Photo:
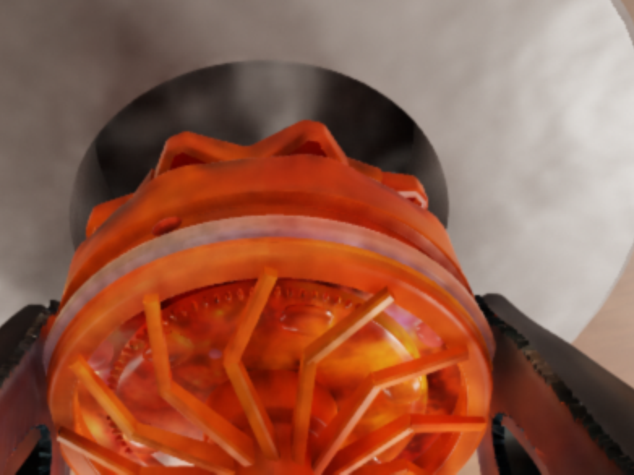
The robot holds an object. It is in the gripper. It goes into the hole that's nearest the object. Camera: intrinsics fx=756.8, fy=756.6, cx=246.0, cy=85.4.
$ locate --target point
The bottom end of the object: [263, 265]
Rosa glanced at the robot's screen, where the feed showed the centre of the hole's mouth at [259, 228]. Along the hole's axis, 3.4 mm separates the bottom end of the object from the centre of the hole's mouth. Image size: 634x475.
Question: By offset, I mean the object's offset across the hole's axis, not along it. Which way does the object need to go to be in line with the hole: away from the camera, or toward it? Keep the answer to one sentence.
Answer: It needs to go toward the camera.
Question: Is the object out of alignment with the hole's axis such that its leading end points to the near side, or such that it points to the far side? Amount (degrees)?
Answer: near side, 1 deg
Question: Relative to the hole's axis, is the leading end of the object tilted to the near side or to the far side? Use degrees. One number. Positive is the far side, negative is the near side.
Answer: -1
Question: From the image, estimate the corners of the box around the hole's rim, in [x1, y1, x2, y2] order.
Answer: [70, 60, 447, 360]
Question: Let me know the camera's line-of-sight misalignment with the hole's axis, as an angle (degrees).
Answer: 39 deg
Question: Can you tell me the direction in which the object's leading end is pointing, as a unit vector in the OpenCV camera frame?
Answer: [-0.01, -0.50, 0.87]
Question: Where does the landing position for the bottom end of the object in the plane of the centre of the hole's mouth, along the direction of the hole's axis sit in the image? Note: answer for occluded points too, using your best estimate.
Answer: [262, 249]
